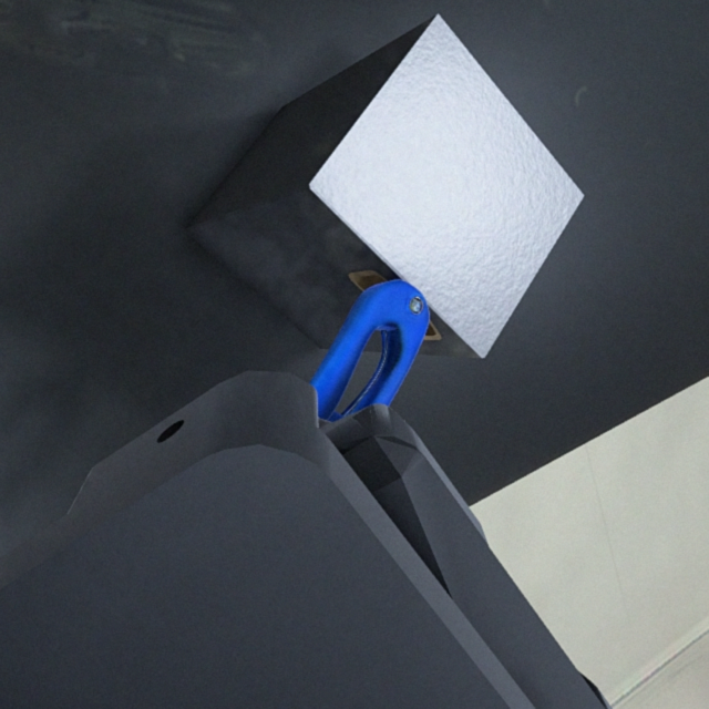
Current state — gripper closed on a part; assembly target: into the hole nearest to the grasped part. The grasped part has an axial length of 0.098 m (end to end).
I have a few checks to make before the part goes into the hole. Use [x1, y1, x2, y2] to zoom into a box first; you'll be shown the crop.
[270, 220, 560, 510]
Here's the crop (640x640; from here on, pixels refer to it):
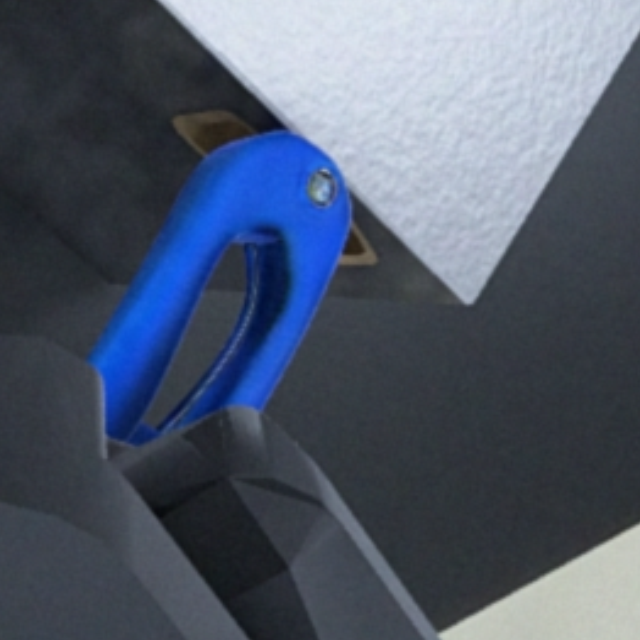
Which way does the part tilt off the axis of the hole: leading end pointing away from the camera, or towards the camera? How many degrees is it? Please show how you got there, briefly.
If it were straight, the part would be seen about 68° from end-on
It's seen about 61° from end-on
Its back end leans 68 - 61 = 7° towards the camera, so its leading end points away from the camera
So: 7° away
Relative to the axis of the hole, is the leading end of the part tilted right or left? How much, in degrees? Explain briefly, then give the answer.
Leading end at (305, 153)
30 mm back along its center line: (175, 384)
If it were straight, that would be at (153, 381)
The difference has a component of 20.2 px right
At about 9.9 px/mm, that's 20.2 / 9.9 = 2.0 mm
Its back end leans asin(2.0 / 30) = 4° that way, so its leading end points left
So: 4° left
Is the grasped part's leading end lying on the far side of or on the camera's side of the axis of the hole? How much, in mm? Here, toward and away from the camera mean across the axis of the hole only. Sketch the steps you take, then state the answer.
Leading end at (305, 153), hole at (281, 190)
Gap along the axis ≈ 0.9 mm
Pushed straight in, it lands at (309, 147)
Its miss has a component of 51.5 px towards the camera
Scale that way ≈ 3.36 px/mm
Offset = 51.5 / 3.36 = 15.3 mm
So: 15.3 mm to the camera's side
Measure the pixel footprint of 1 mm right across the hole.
8.6
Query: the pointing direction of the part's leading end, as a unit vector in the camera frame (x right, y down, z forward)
[0.46, -0.80, 0.38]
